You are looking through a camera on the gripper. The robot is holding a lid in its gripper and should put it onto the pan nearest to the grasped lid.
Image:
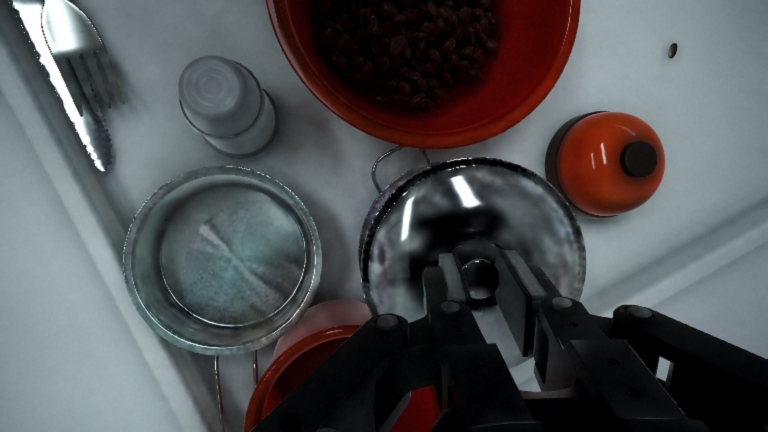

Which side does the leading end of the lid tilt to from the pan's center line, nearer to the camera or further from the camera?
further

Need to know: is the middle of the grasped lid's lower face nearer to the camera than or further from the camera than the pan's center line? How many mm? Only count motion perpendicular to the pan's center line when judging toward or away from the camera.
nearer, 8.7 mm

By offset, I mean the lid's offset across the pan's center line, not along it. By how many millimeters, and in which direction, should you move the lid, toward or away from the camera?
8.7 mm away from the camera

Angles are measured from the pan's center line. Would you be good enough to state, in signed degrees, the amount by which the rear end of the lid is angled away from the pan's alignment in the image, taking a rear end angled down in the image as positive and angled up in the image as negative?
+10°

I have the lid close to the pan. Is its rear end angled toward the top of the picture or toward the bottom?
Bottom
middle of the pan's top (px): (448, 251)
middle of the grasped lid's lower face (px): (472, 270)
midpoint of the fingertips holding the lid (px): (475, 276)
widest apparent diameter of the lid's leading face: 226 px
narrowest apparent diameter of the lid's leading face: 215 px
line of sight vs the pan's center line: 19°
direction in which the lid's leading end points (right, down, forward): [0.00, -0.15, 0.99]
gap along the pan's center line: 61.6 mm
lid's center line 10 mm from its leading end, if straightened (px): (482, 273)
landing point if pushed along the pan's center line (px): (431, 253)
